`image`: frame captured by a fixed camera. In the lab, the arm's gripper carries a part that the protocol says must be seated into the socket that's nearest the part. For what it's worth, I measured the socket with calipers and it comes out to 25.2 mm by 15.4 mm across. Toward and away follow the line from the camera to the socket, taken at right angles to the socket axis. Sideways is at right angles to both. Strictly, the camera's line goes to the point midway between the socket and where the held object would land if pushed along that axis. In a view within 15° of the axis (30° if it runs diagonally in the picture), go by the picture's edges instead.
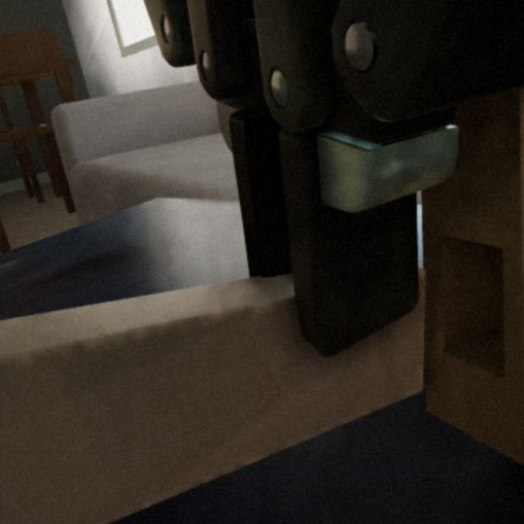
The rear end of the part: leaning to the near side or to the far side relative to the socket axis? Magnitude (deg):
far side, 1°
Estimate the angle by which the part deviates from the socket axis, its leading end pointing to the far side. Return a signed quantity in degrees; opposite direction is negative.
-1
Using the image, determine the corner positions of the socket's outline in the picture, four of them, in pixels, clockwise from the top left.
(441, 235), (502, 247), (505, 379), (444, 353)
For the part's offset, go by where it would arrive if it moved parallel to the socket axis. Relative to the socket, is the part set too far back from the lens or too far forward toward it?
Too far back from the lens, 13.8 mm.
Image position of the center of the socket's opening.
(471, 303)
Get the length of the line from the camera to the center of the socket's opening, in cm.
10.8 cm
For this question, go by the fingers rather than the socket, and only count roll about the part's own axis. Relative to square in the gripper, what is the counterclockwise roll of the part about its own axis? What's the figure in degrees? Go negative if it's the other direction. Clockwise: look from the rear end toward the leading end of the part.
10
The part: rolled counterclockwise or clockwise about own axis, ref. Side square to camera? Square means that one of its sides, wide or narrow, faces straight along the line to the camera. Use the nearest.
clockwise
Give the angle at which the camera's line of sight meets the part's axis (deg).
51°
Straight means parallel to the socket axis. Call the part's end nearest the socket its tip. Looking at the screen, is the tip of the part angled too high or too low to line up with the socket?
Too low
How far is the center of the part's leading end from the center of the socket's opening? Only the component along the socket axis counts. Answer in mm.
7.2 mm
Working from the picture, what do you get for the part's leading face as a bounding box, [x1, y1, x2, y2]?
[378, 254, 427, 392]
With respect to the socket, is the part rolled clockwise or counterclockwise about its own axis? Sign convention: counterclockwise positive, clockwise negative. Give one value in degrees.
-1
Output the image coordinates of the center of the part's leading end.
(401, 319)
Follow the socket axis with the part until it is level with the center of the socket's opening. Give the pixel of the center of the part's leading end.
(424, 310)
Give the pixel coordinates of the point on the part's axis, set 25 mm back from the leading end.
(296, 349)
